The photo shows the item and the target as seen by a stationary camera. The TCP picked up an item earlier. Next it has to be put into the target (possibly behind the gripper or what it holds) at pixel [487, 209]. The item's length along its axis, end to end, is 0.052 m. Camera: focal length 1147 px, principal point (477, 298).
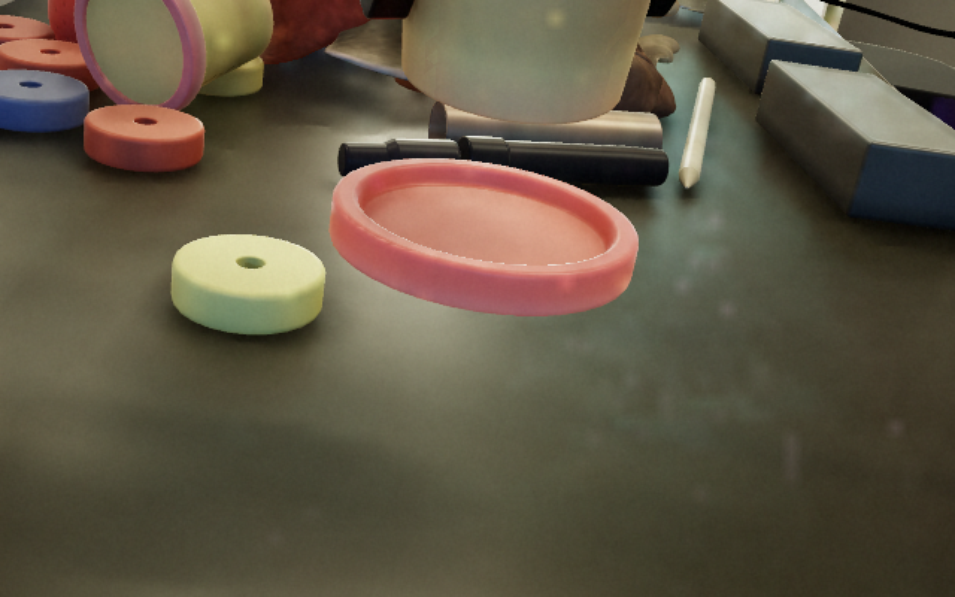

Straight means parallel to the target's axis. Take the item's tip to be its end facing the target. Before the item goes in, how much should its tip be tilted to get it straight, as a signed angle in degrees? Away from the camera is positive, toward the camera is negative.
-8°

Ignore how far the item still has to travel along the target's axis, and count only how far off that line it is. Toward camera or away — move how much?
2.6 mm toward the camera.
